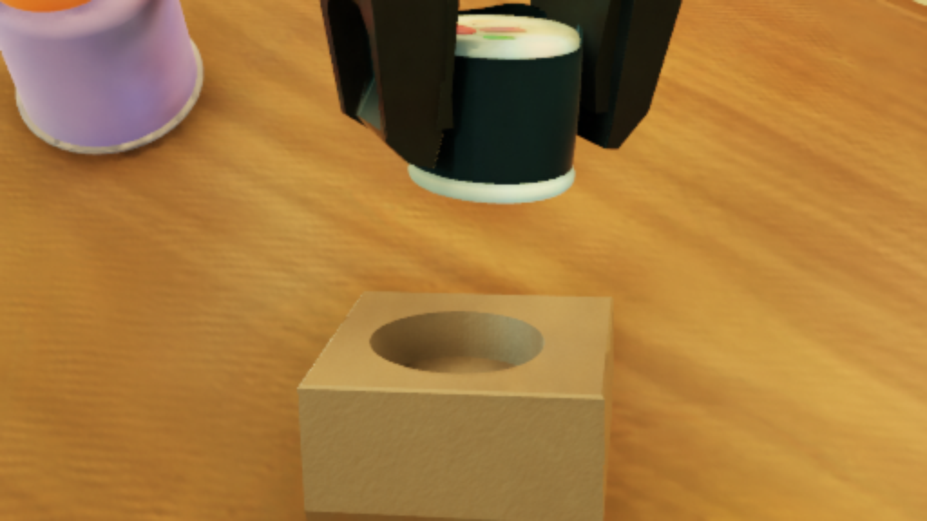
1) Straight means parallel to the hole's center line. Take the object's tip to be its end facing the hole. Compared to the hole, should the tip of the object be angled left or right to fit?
Right.
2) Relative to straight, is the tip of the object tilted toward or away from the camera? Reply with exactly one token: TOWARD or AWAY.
AWAY
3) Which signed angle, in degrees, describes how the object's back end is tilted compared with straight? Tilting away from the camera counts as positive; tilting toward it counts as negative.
-3°
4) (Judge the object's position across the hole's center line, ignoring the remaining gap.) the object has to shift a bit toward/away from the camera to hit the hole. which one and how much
toward, 9 mm
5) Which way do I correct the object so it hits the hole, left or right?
left
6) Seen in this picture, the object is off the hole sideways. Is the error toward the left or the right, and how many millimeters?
Toward the right, 7 mm
